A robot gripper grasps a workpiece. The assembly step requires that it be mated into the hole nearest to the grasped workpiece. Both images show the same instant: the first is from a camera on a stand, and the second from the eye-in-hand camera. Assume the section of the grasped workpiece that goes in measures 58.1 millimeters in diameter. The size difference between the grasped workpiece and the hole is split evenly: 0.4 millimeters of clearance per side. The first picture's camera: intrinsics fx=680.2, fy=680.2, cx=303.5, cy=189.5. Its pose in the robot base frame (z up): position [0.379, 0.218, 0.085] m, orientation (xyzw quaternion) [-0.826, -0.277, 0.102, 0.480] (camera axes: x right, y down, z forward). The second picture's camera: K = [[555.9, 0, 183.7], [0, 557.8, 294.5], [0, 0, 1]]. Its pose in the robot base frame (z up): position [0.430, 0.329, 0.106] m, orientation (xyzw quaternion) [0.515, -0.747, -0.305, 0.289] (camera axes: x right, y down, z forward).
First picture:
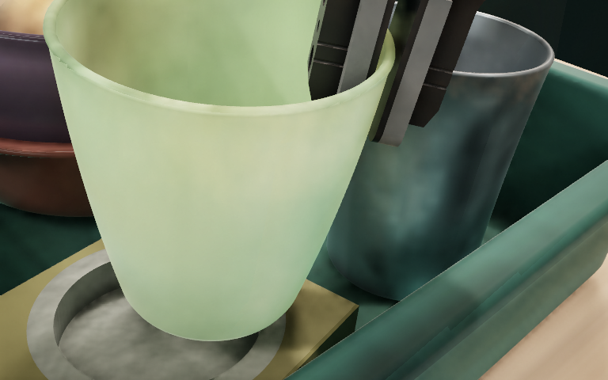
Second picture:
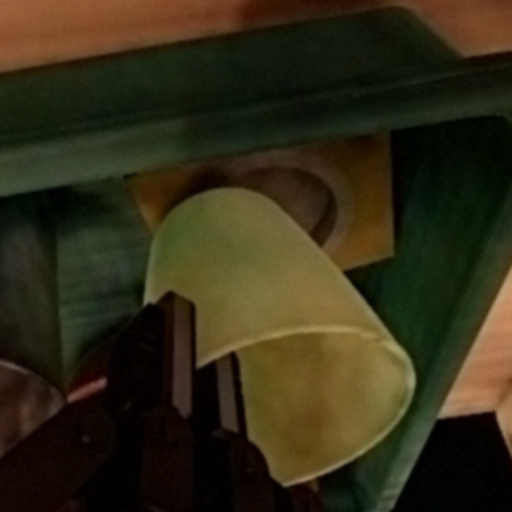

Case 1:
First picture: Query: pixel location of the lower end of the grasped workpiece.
[211, 275]

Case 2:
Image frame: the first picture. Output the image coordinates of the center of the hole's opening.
[161, 312]

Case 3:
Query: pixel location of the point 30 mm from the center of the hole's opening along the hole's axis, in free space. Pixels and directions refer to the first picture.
[159, 227]

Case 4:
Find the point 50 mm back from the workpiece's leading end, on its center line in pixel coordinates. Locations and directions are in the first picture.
[219, 138]

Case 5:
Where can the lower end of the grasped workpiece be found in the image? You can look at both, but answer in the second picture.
[219, 243]

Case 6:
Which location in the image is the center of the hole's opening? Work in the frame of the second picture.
[263, 228]

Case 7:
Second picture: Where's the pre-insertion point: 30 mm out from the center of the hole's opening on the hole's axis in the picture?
[280, 285]

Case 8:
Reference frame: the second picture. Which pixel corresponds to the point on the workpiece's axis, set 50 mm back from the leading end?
[250, 339]

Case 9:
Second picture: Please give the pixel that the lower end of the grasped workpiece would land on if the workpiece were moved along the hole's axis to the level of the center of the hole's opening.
[217, 235]

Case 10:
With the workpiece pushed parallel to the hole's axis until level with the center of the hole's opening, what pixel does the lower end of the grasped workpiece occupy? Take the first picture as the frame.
[211, 287]

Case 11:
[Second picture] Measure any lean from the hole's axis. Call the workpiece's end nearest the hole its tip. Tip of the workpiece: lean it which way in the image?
Right

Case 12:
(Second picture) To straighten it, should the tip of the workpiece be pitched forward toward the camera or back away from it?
The tip should be pitched forward toward the camera.

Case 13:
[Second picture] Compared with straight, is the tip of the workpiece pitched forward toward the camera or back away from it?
The tip is pitched back away from the camera.
